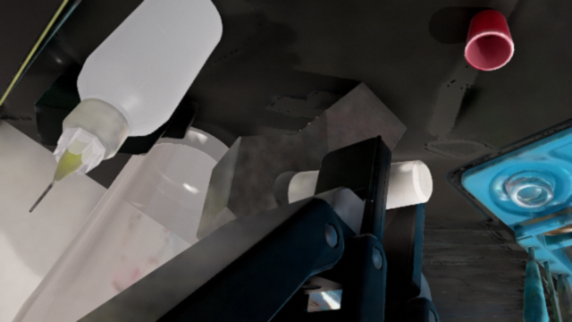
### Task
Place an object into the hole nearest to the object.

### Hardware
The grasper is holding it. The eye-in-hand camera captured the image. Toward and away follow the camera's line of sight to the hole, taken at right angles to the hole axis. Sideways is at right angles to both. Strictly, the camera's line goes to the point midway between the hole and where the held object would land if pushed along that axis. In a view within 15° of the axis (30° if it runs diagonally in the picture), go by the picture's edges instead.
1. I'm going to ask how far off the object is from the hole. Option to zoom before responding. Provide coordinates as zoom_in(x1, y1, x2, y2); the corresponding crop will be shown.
zoom_in(240, 50, 500, 310)
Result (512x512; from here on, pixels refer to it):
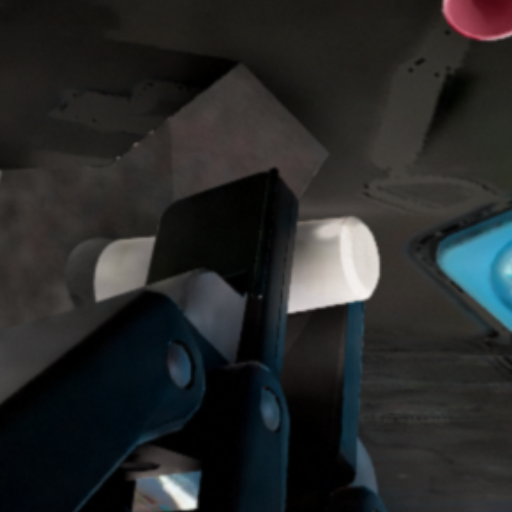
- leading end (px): (124, 290)
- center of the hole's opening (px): (116, 289)
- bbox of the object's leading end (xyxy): [92, 240, 154, 341]
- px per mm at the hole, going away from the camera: 4.1
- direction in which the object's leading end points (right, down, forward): [-0.77, 0.16, 0.62]
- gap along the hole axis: 4.2 mm
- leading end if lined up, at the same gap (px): (128, 278)
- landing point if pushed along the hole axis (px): (112, 300)

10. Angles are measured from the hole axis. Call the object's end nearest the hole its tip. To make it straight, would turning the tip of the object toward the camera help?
No

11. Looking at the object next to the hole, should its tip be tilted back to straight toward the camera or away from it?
Its tip should be tilted back away from the camera.

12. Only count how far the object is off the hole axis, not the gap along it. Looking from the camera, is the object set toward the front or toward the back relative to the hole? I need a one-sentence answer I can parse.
It is set toward the front.

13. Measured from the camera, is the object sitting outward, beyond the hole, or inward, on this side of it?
Inward

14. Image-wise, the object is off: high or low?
Low

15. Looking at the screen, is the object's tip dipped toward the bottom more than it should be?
No

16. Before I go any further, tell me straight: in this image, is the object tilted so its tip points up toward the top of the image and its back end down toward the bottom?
Yes
